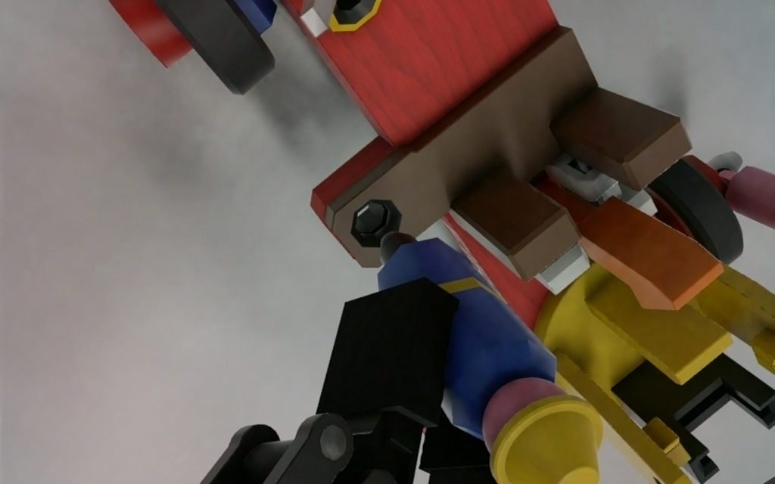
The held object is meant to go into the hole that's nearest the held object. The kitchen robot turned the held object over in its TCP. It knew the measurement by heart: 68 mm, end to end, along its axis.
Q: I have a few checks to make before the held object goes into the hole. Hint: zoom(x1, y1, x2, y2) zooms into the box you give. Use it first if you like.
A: zoom(250, 100, 430, 280)
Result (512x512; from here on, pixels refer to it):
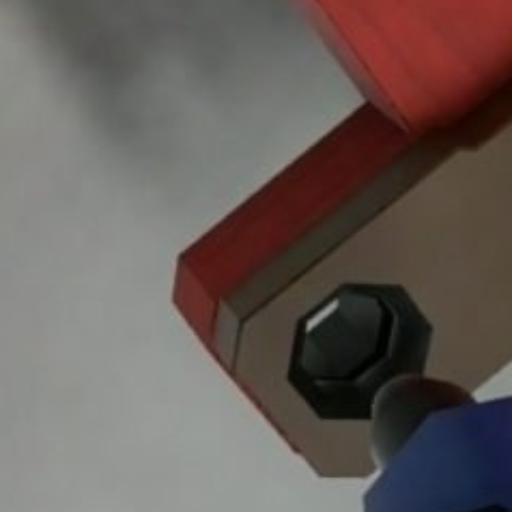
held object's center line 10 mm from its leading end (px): [452, 468]

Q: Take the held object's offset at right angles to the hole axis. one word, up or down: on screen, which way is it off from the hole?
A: up

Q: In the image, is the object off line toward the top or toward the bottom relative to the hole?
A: Toward the top

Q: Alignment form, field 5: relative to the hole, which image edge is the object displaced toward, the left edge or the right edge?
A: Left edge

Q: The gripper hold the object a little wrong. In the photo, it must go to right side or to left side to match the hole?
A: Right side
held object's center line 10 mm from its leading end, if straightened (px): [456, 464]
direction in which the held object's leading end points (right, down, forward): [-0.32, -0.43, 0.85]
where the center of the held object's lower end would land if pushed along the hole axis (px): [298, 282]
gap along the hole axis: 24 mm
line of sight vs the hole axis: 30°

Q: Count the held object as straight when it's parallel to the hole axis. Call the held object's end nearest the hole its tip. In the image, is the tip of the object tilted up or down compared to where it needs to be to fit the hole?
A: up

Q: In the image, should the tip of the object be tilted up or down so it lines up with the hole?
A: down
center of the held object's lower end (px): [403, 402]
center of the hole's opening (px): [360, 353]
